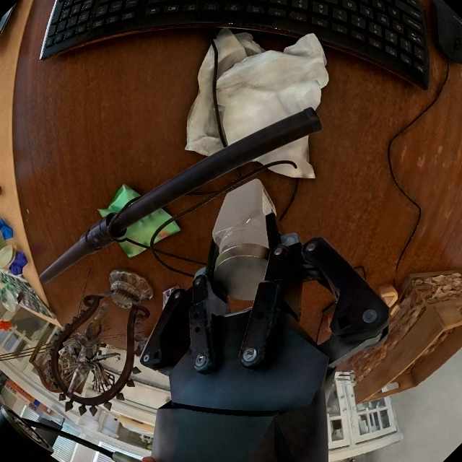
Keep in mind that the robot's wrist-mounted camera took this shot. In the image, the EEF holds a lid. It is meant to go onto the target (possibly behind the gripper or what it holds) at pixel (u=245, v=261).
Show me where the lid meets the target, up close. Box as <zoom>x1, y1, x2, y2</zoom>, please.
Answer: <zoom>190, 210, 300, 320</zoom>
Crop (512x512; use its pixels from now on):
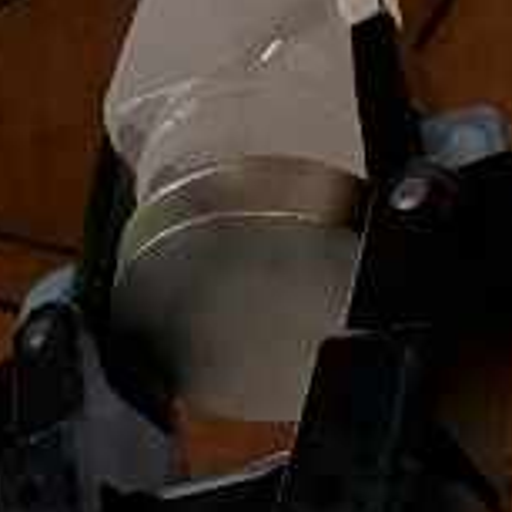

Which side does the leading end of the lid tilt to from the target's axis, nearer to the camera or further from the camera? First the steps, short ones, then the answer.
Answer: If it were straight, the lid would be seen about 40° from end-on
It's seen about 46° from end-on
Its rear end leans 46 - 40 = 6° further from the camera, so its leading end points nearer to the camera
So: Nearer

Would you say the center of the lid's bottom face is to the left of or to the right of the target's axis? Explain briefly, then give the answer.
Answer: Leading end at x=272, y=274, target at x=256, y=241
Gap along the axis ≈ 3.9 mm
Pushed straight on, it lands at x=273, y=257
Its miss has a component of 17.4 px to the right
Scale that way ≈ 6.83 px/mm
Offset = 17.4 / 6.83 = 2.5 mm
So: Right

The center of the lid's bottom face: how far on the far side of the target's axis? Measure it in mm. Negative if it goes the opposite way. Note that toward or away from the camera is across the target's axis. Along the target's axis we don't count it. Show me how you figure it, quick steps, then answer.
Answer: Leading end at x=272, y=274, target at x=256, y=241
Gap along the axis ≈ 3.9 mm
Pushed straight on, it lands at x=273, y=257
Its miss has a component of 15.0 px further from the camera
Scale that way ≈ 5.36 px/mm
Offset = 15.0 / 5.36 = 2.8 mm
So: +2.8

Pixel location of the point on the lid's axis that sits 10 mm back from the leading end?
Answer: x=268, y=327

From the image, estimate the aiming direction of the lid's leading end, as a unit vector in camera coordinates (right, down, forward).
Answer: [0.11, -0.59, 0.80]

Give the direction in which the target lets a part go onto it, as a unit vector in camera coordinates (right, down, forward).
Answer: [0.09, -0.50, 0.86]

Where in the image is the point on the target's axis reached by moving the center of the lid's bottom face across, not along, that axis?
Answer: x=255, y=258
